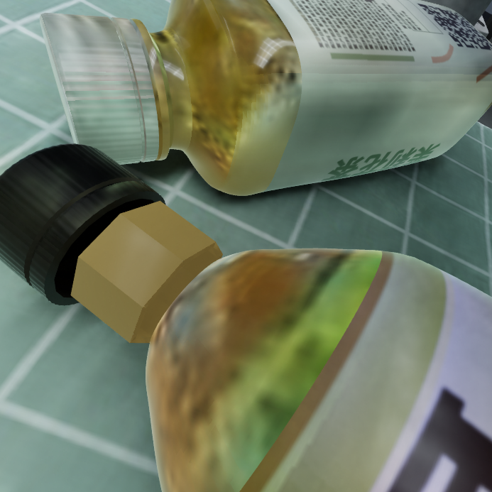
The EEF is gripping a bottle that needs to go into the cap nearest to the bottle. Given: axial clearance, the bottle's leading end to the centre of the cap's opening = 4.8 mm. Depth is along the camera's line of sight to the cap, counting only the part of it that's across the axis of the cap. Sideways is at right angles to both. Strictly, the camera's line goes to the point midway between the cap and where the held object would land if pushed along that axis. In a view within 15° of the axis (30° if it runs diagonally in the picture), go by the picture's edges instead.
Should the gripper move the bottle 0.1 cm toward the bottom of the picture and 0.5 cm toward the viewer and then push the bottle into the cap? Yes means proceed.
No. That move goes the wrong way. Tilt the bottle's tail end 3.5 deg away from the viewer, pivoting on its leading end. Shift the bottle 0.1 cm toward the bottom of the picture and 0.5 cm away from the viewer. Then slide it straight in.

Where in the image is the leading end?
(128, 252)

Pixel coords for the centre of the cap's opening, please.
(114, 248)

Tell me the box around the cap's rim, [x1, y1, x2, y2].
[55, 198, 159, 297]

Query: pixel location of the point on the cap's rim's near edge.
(86, 227)

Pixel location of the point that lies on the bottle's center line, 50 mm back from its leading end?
(325, 404)

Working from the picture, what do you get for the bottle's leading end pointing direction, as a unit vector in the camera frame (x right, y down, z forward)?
[-0.81, -0.58, 0.11]

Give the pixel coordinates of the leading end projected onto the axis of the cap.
(130, 261)

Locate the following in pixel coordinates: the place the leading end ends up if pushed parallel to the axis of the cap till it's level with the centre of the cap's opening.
(110, 238)

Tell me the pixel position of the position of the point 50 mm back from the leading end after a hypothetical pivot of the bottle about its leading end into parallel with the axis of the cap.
(321, 404)
